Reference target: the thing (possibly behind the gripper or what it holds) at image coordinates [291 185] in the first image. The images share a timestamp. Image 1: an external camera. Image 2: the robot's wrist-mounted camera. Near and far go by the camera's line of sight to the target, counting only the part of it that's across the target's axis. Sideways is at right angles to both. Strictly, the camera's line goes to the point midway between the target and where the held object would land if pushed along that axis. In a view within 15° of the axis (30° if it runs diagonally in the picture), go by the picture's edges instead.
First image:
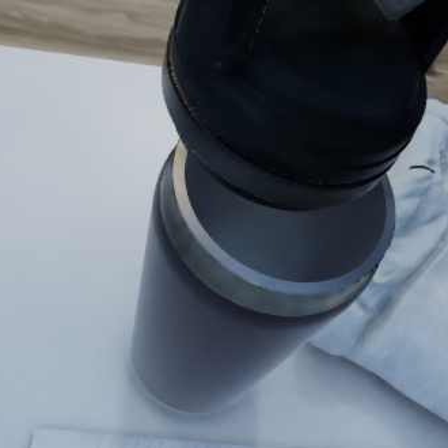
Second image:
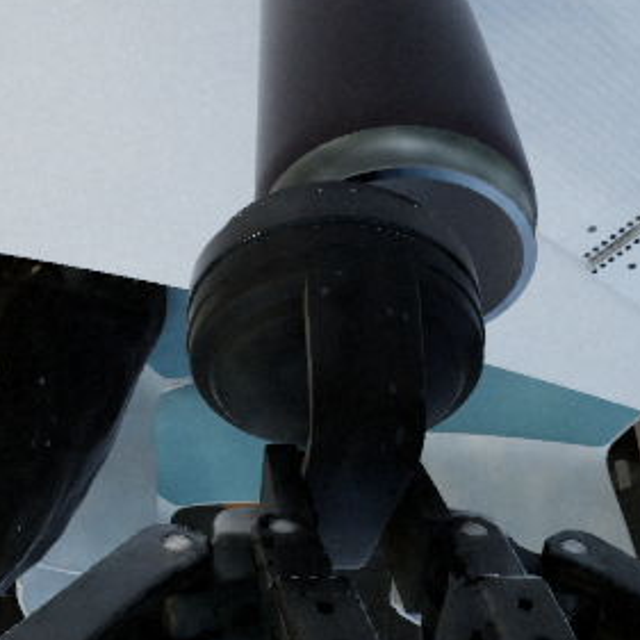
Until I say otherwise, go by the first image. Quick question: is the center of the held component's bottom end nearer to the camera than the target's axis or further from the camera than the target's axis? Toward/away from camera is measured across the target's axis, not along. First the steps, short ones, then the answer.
The first image: leading end at (276, 121), target at (291, 185)
The second image: leading end at (333, 279), target at (403, 268)
Let g be the gap along the axis, d the offset away from the first image's camera, and s the offset to the right in the first image
s ≈ -14.0 mm
In the first image it looks 15.6 mm out along the axis: 0.62 g + 0.78 d + 0.05 s = 15.6
In the second image it looks 1.0 mm out along the axis: 0.75 g - 0.58 d - 0.32 s = 1.0
Solving: g = 7.1 mm, d = 15.2 mm
So: Further
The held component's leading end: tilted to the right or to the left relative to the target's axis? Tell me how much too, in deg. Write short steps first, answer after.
Leading end at (276, 121)
30 mm back along its center line: (312, 50)
If it were straight, that would be at (306, 51)
The difference has a component of 4.5 px to the right
At about 3.59 px/mm, that's 4.5 / 3.59 = 1.3 mm
Its tail end leans asin(1.3 / 30) = 2° that way, so its leading end points to the left
So: 2° left
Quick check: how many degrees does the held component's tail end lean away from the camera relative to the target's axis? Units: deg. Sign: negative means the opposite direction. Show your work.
Leading end at (276, 121)
30 mm back along its center line: (312, 50)
If it were straight, that would be at (306, 51)
The difference has a component of 3.5 px further from the camera
At about 2.38 px/mm, that's 3.5 / 2.38 = 1.5 mm
Its tail end leans asin(1.5 / 30) = 3° that way, so its leading end points nearer to the camera
So: +3
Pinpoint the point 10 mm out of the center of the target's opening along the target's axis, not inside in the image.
(301, 168)
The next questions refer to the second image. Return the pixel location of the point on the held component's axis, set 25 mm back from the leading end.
(336, 349)
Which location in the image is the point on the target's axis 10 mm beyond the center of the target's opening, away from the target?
(406, 295)
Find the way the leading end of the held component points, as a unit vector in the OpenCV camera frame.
[0.06, -0.87, 0.48]
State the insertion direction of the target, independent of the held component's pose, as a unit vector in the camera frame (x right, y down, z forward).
[0.06, -0.90, 0.43]
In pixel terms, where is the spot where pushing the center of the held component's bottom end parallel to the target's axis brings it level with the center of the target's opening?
(332, 260)
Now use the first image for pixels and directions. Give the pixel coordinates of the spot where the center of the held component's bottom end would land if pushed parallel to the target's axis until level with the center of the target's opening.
(270, 134)
